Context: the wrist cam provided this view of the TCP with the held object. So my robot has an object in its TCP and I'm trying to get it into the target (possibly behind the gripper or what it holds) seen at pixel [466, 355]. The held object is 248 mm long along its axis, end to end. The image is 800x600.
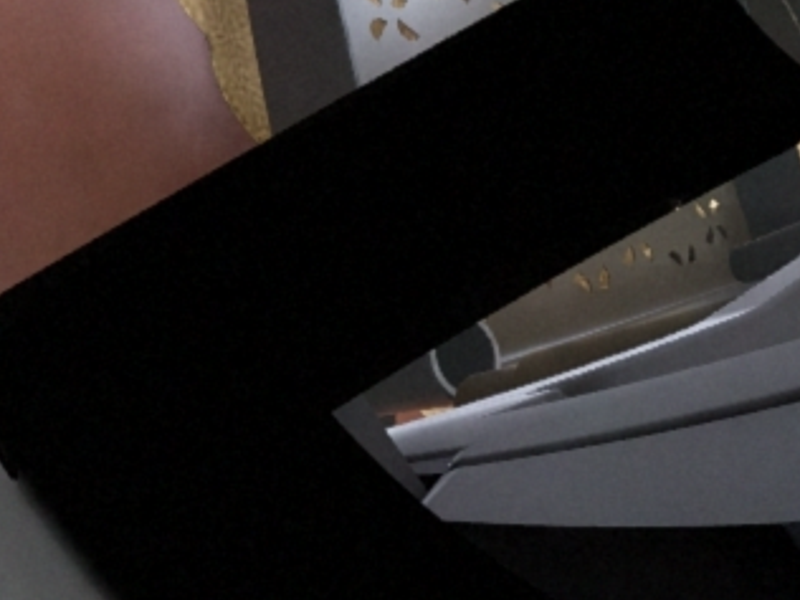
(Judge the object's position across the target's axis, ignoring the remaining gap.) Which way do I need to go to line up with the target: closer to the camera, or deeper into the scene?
Deeper into the scene.

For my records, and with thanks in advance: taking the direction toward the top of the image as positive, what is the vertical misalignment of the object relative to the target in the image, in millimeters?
-10.6 mm

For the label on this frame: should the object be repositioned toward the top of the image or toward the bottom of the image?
Top
